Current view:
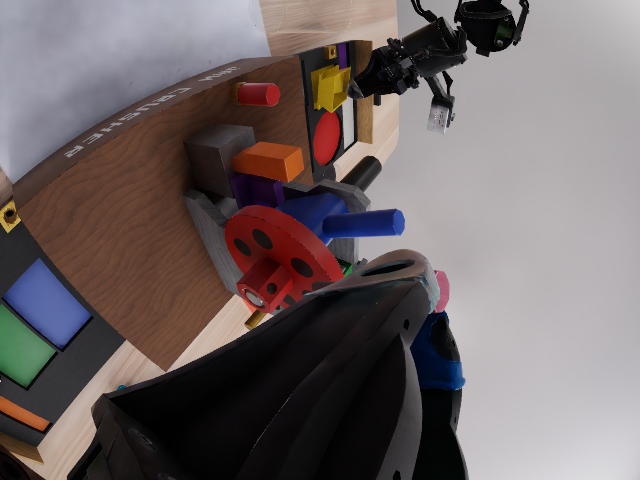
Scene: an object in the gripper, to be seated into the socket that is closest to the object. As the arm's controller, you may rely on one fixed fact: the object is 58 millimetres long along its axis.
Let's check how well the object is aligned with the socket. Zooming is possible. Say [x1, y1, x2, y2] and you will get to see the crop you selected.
[260, 240, 360, 340]
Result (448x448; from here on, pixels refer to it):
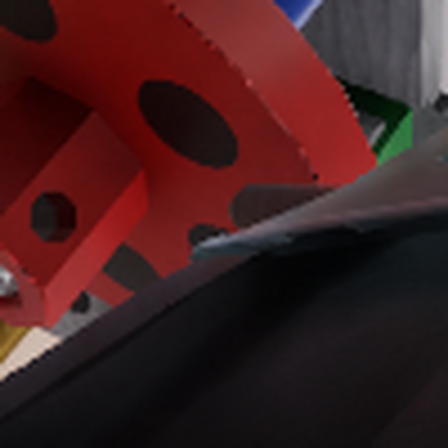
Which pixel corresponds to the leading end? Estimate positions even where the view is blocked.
(240, 209)
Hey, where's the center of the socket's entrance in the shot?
(53, 217)
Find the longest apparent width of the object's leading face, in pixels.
48 px
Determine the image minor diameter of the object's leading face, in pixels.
38 px
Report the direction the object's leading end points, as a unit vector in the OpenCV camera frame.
[-0.63, 0.09, 0.77]
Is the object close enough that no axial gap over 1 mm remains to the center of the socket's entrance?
no
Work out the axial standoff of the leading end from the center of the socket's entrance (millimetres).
29.3 mm
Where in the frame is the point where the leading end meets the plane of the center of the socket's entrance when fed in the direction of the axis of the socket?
(78, 222)
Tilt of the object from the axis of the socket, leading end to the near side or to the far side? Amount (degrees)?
Hard to tell from this view: probably between 9° to the near side and 19° to the far side. A closer look or another angle would help.
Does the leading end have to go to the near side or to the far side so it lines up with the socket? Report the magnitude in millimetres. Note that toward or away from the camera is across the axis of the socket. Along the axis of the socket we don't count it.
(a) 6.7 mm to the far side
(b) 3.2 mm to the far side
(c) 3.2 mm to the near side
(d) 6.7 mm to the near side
c
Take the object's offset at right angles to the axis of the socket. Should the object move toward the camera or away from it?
toward
